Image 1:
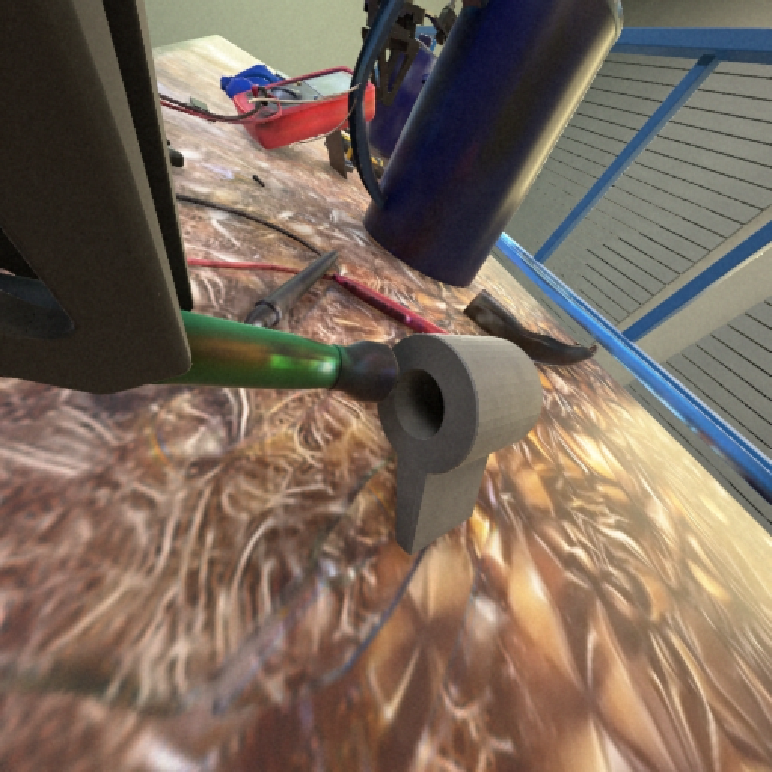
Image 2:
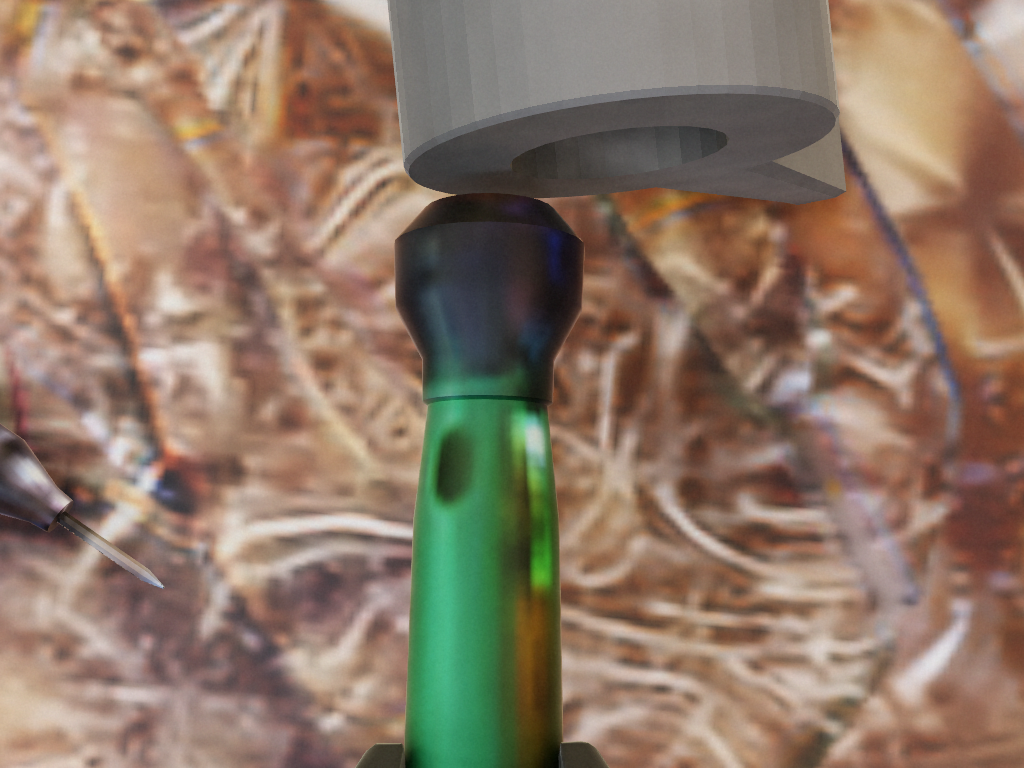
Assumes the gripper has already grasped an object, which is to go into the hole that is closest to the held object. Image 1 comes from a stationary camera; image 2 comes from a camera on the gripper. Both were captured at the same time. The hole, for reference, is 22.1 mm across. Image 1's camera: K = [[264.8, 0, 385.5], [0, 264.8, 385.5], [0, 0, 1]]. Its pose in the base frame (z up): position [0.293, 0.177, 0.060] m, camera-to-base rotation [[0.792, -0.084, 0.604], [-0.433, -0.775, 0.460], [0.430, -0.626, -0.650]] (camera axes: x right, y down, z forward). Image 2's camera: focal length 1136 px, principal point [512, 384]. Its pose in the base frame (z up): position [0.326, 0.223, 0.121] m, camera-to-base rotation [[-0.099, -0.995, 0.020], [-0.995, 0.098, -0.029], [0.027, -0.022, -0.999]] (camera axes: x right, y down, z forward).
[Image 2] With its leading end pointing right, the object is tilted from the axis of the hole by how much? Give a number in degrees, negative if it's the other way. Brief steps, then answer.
Leading end at [489, 212]
50 mm back along its center line: [484, 717]
If it were straight, that would be at [538, 702]
The difference has a component of 50.9 px left
At about 10.1 px/mm, that's 50.9 / 10.1 = 5.0 mm
Its back end leans asin(5.0 / 50) = 6° that way, so its leading end points right
Answer: +6
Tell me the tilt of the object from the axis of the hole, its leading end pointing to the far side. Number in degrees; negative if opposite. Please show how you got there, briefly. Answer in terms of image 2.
If it were straight, the object would be seen about 80° from end-on
It's seen about 74° from end-on
Its back end leans 80 - 74 = 6° to the near side, so its leading end points to the far side
Answer: +6
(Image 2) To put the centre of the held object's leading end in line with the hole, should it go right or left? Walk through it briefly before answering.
Leading end at [489, 212], hole at [618, 154]
Gap along the axis ≈ 4.4 mm
Pushed straight in, it lands at [485, 168]
Its miss has a component of 133.6 px left
Scale that way ≈ 9.83 px/mm
Offset = 133.6 / 9.83 = 13.6 mm
Answer: Right
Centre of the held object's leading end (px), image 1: [385, 373]
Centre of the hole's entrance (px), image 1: [416, 404]
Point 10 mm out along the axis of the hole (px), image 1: [391, 408]
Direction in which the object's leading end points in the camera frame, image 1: [0.78, 0.07, 0.62]
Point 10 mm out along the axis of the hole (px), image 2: [628, 252]
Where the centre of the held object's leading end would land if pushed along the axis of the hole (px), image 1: [395, 373]
